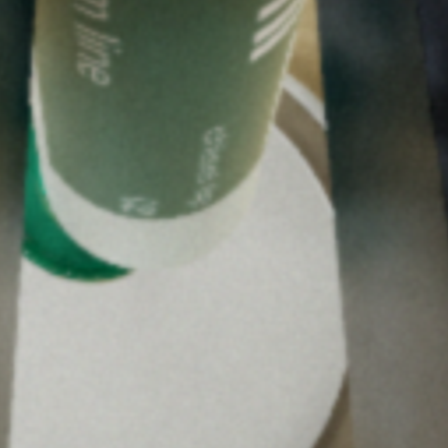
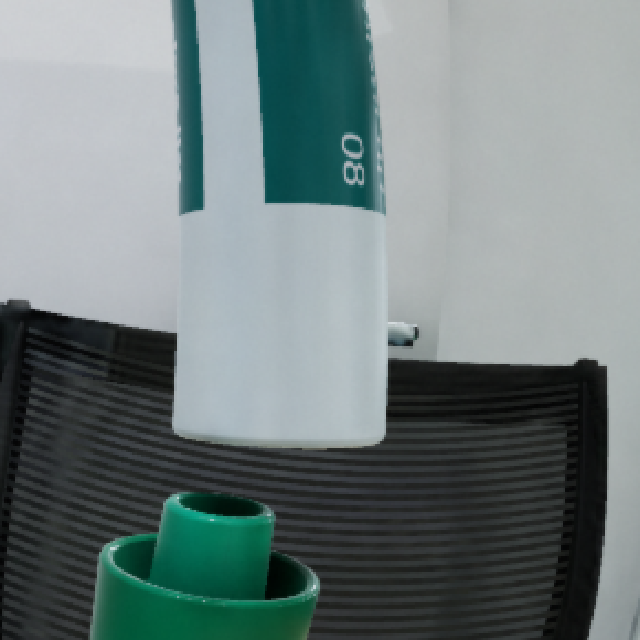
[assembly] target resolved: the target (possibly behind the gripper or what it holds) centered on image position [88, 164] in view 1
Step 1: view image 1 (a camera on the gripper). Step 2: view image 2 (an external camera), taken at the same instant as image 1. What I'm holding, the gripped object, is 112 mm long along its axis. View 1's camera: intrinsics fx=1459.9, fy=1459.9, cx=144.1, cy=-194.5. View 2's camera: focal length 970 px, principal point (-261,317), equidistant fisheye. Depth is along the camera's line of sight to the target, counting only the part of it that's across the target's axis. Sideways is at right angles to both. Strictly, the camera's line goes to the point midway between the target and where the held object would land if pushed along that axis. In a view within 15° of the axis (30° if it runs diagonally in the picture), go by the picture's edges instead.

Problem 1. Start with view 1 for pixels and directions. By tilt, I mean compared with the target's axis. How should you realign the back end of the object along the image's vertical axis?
Tilt it down

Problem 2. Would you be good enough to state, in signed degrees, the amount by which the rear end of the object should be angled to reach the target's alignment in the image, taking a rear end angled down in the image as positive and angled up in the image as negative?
+6°

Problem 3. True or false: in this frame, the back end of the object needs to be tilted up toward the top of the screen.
False

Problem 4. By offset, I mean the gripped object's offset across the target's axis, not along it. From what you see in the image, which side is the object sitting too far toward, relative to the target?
The right

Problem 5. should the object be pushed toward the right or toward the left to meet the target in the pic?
toward the left
